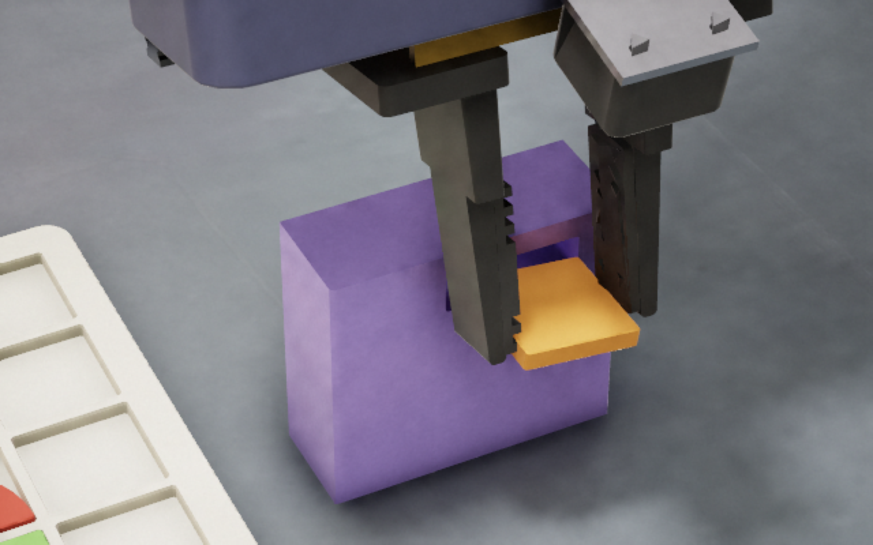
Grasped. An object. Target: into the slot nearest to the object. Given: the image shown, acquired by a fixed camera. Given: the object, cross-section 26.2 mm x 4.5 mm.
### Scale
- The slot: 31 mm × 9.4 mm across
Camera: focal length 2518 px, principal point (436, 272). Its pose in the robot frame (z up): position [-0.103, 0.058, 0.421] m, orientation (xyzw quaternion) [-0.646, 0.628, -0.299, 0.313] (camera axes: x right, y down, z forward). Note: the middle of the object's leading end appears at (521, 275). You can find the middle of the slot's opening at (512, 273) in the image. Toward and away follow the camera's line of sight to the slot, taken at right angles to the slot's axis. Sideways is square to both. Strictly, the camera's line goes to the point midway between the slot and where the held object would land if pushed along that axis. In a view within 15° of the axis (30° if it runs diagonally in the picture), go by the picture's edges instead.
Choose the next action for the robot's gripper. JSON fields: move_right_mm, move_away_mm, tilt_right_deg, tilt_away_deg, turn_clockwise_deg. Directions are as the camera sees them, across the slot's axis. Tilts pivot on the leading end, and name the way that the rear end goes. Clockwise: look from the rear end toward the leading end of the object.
{"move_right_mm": -1.2, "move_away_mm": 1.3, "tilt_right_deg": 0, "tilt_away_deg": -1, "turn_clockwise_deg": -7}

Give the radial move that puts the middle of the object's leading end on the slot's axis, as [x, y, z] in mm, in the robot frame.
[-0.2, 0.3, -1.8]

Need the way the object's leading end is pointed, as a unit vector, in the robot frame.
[0.88, 0.47, 0.01]

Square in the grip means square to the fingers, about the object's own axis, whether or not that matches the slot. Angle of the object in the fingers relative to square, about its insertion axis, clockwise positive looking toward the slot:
+6°

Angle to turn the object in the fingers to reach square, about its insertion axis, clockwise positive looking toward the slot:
-6°

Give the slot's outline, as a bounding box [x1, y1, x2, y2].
[445, 236, 579, 312]

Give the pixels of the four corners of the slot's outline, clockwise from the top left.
(445, 276), (579, 236), (577, 271), (445, 312)

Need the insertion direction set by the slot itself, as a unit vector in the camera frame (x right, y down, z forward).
[-0.44, -0.56, 0.70]

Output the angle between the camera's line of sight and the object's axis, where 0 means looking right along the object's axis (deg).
47°

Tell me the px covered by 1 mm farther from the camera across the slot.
3.3

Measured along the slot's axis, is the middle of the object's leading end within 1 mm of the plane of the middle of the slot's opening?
no

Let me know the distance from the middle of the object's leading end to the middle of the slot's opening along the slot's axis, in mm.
3 mm

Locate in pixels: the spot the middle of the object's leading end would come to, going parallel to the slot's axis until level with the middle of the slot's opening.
(514, 266)
